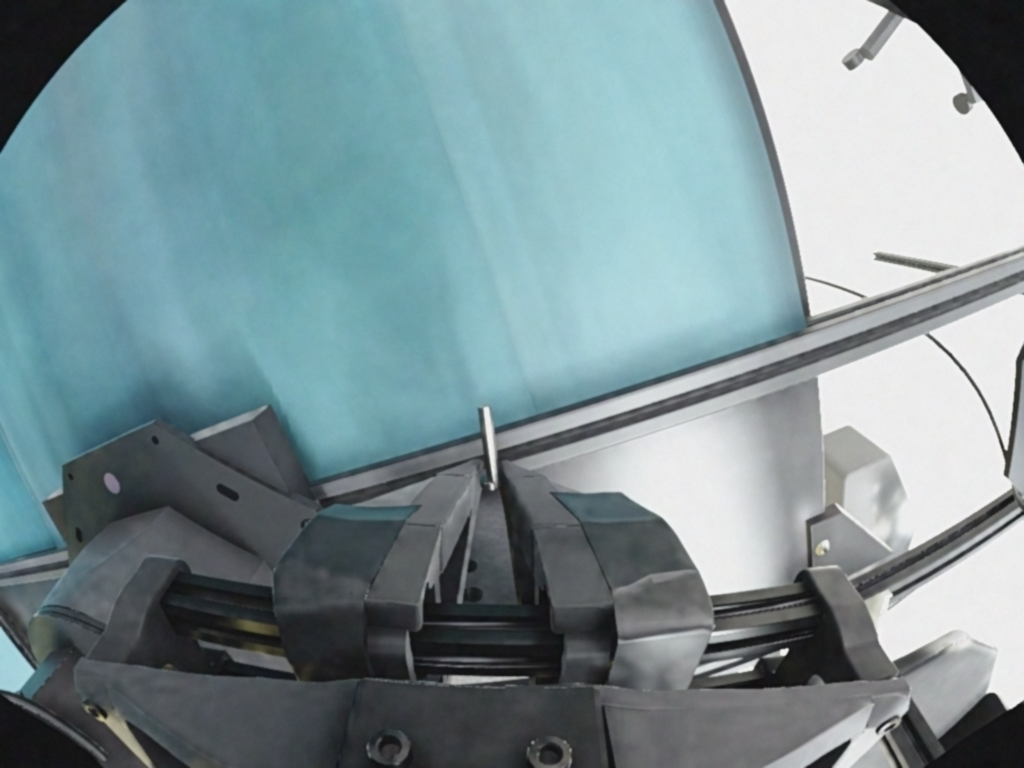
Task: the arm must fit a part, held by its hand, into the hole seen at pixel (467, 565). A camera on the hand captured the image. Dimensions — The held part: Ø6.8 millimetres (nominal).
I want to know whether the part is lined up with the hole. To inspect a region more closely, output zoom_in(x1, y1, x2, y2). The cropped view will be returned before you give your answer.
zoom_in(400, 380, 630, 610)
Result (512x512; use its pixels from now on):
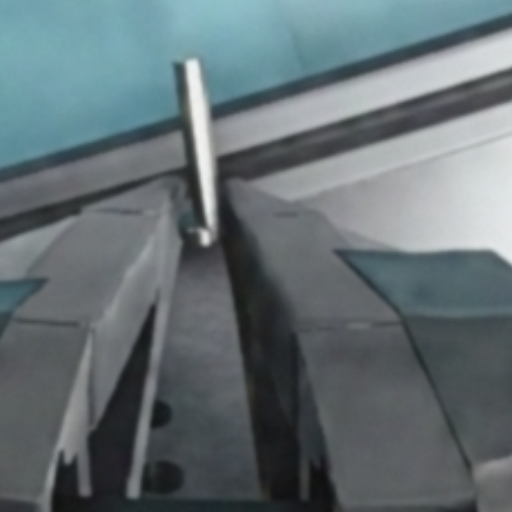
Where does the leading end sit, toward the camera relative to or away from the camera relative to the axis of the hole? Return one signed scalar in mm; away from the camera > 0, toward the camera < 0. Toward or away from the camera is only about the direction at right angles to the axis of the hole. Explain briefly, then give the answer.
Leading end at x=202, y=235, hole at x=149, y=413
Gap along the axis ≈ 30.5 mm
Pushed straight in, it lands at x=198, y=399
Its miss has a component of 14.8 px away from the camera
Scale that way ≈ 3.93 px/mm
Offset = 14.8 / 3.93 = 3.8 mm
Answer: 3.8
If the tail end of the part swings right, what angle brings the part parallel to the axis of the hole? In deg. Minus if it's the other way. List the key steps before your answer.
Leading end at x=202, y=235
20 mm back along its center line: x=185, y=111
If it were straight, that would be at x=205, y=109
The difference has a component of 20.5 px left
At about 7.27 px/mm, that's 20.5 / 7.27 = 2.8 mm
Its tail end leans asin(2.8 / 20) = 8° that way, so its leading end points right
Answer: 8
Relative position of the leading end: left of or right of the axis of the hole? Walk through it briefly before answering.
Leading end at x=202, y=235, hole at x=149, y=413
Gap along the axis ≈ 30.5 mm
Pushed straight in, it lands at x=198, y=399
Its miss has a component of 49.7 px right
Scale that way ≈ 6.39 px/mm
Offset = 49.7 / 6.39 = 7.8 mm
Answer: right
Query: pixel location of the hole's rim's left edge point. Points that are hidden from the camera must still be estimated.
x=125, y=413
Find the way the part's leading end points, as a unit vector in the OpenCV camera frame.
[0.10, 0.94, 0.33]
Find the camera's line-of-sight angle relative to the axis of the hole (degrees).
51°
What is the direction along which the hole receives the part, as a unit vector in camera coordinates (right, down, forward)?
[-0.04, 0.95, 0.32]
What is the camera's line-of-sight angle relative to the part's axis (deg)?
59°
